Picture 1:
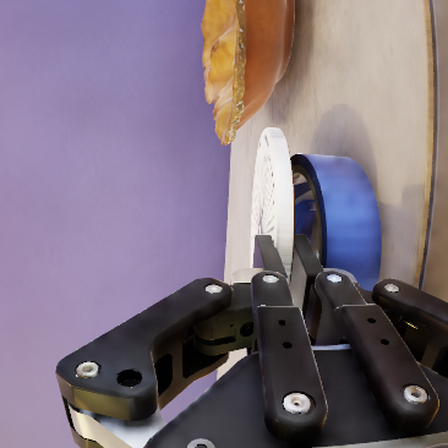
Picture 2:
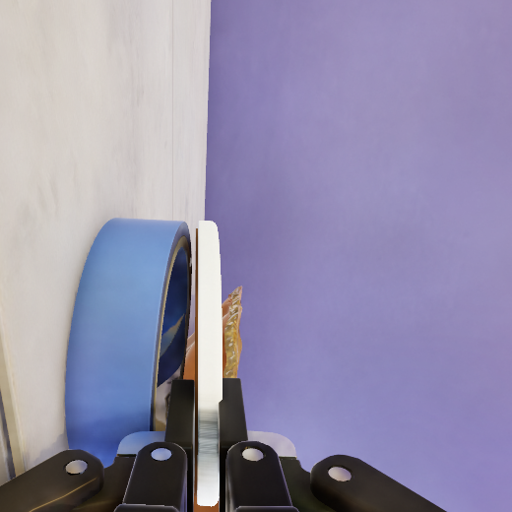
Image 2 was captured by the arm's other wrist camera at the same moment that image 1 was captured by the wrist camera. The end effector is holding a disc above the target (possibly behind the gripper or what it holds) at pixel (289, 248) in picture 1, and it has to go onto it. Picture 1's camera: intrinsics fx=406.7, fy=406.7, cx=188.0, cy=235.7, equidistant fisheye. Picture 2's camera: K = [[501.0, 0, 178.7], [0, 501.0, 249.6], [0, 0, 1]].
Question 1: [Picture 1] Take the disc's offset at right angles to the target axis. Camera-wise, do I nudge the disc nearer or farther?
nearer
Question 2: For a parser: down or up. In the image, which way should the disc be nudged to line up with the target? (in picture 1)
down
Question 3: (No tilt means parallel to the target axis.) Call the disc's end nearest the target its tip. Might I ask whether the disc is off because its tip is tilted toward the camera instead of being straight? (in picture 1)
Yes
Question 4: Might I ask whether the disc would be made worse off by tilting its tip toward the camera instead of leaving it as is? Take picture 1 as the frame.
Yes
